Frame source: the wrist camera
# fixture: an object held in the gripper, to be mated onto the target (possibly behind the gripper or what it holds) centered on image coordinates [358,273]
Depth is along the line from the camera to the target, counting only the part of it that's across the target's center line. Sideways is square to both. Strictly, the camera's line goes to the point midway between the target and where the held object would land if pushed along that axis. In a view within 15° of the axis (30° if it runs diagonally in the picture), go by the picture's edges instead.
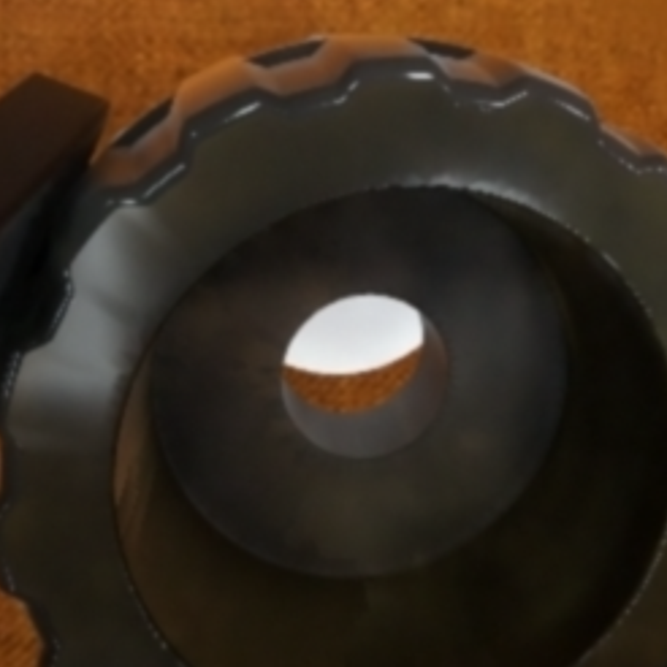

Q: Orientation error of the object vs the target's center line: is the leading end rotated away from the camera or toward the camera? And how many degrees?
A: Away, 1°
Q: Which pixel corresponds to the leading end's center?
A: (347, 337)
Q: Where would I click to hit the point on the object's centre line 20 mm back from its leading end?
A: (381, 411)
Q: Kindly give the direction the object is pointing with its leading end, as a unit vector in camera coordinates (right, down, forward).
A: [-0.16, -0.12, 0.98]
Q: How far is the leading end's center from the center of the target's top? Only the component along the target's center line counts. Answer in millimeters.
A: 18.6 mm
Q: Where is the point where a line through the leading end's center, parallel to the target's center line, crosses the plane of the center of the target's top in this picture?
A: (325, 287)
